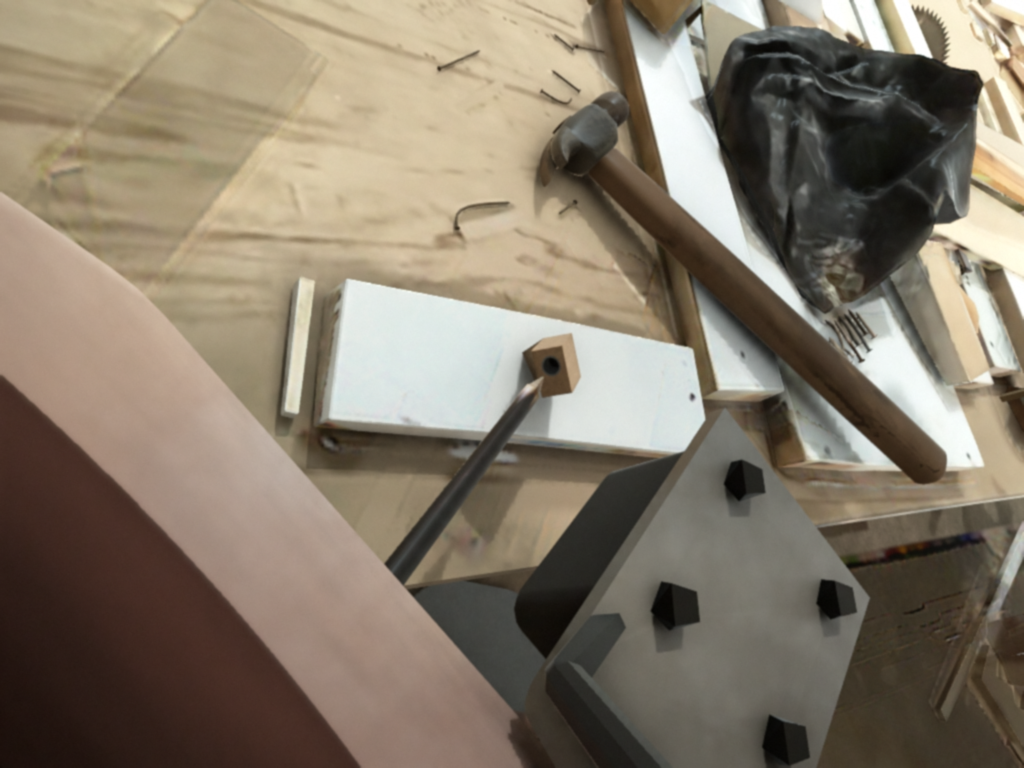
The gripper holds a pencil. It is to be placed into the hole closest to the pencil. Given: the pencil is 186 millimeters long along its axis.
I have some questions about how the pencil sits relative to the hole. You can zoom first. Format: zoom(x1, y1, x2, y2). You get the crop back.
zoom(490, 320, 590, 420)
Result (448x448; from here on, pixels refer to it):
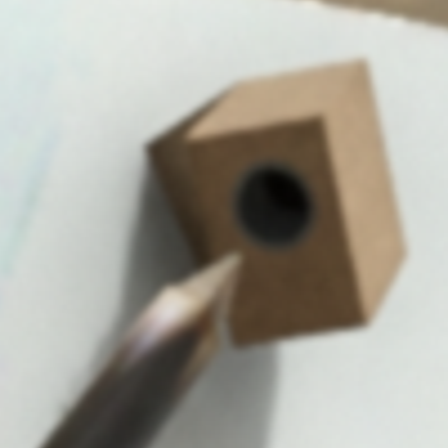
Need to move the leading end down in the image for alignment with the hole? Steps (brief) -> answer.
Leading end at [238, 256], hole at [273, 206]
Gap along the axis ≈ 8.9 mm
Pushed straight in, it lands at [255, 232]
Its miss has a component of 27.5 px down in the image
Scale that way ≈ 10.46 px/mm
Offset = 27.5 / 10.46 = 2.6 mm
Answer: no
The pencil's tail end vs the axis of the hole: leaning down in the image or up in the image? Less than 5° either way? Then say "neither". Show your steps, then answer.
Leading end at [238, 256]
30 mm back along its center line: [121, 409]
If it were straight, that would be at [168, 351]
The difference has a component of 64.2 px down in the image
At about 11.85 px/mm, that's 64.2 / 11.85 = 5.4 mm
Its tail end leans asin(5.4 / 30) = 10° that way, so its leading end points up in the image
Answer: down
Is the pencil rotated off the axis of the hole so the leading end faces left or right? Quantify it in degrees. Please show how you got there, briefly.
Leading end at [238, 256]
30 mm back along its center line: [121, 409]
If it were straight, that would be at [168, 351]
The difference has a component of 48.9 px left
At about 12.15 px/mm, that's 48.9 / 12.15 = 4.0 mm
Its tail end leans asin(4.0 / 30) = 8° that way, so its leading end points right
Answer: right, 8°
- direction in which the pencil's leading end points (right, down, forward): [0.36, -0.42, 0.83]
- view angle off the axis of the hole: 17°
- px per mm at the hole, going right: 10.7
